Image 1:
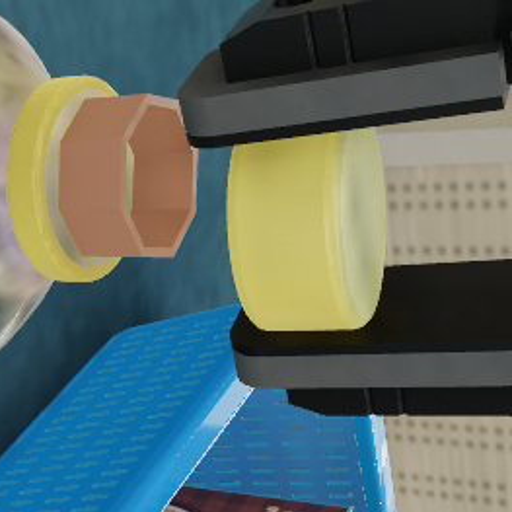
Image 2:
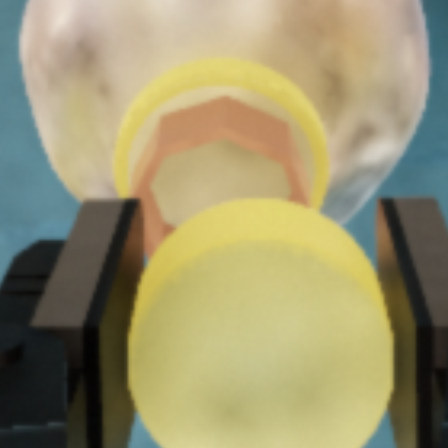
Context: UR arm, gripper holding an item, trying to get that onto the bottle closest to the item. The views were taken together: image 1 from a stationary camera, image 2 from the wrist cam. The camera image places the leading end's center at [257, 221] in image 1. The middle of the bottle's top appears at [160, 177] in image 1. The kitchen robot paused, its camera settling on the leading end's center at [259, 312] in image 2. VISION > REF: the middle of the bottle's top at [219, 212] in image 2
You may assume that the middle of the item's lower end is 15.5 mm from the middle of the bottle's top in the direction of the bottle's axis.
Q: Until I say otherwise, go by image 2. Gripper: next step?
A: Tilt the item's back end 8 degrees further from the camera, pivoting on its leading end. Move the item 5.0 mm to the left and 4.3 mm nearer to the camera. Then guide it straight on.
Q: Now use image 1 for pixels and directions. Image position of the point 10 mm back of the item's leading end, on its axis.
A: [334, 216]
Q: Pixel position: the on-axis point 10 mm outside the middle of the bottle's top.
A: [226, 175]
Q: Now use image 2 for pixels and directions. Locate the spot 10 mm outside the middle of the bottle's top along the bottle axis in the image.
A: [218, 255]
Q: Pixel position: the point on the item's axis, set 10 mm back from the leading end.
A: [260, 353]
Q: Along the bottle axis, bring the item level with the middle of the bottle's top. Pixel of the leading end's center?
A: [257, 242]
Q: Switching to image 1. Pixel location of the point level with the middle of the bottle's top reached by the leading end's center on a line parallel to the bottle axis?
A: [153, 222]
